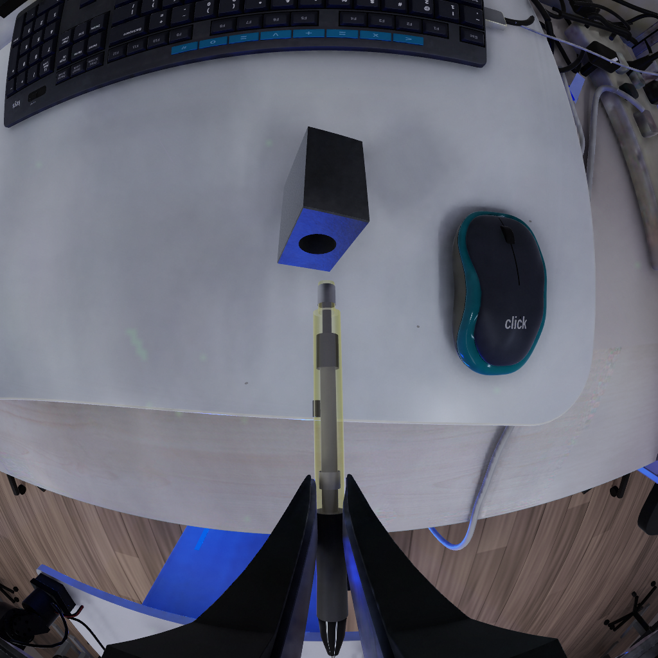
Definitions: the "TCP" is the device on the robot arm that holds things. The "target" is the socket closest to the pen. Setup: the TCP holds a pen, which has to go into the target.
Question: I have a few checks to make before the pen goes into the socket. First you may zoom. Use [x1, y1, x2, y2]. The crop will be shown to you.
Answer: [240, 230, 400, 390]
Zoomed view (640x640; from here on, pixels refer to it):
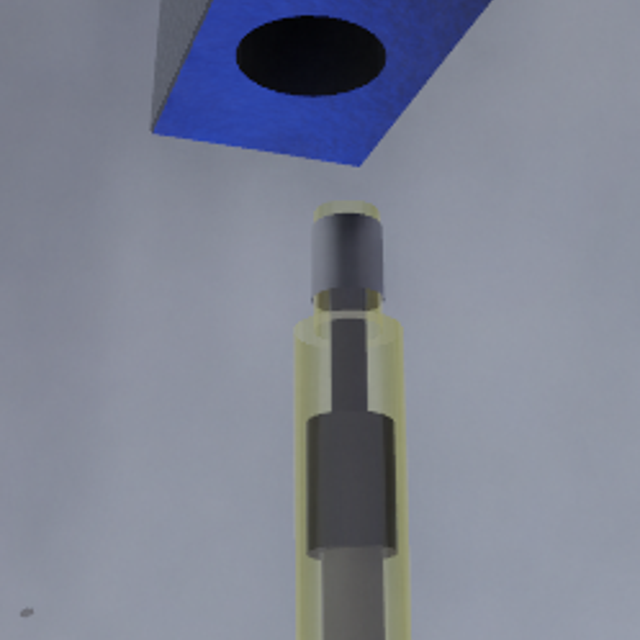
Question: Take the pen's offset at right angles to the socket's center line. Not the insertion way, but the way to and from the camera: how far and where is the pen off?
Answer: 6.5 mm too far from the camera
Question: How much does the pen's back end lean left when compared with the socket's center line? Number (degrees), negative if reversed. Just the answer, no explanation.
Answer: -1
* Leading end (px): (346, 214)
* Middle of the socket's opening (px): (310, 58)
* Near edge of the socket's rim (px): (310, 15)
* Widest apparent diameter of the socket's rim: 152 px
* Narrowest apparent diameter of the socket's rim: 81 px
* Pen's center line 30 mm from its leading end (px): (352, 541)
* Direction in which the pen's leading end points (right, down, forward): [-0.02, -0.95, 0.31]
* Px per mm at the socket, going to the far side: 6.0
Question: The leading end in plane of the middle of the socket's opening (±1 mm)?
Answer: No
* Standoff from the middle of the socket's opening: 12.6 mm
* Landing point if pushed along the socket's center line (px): (346, 95)
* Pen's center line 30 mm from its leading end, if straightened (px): (346, 541)
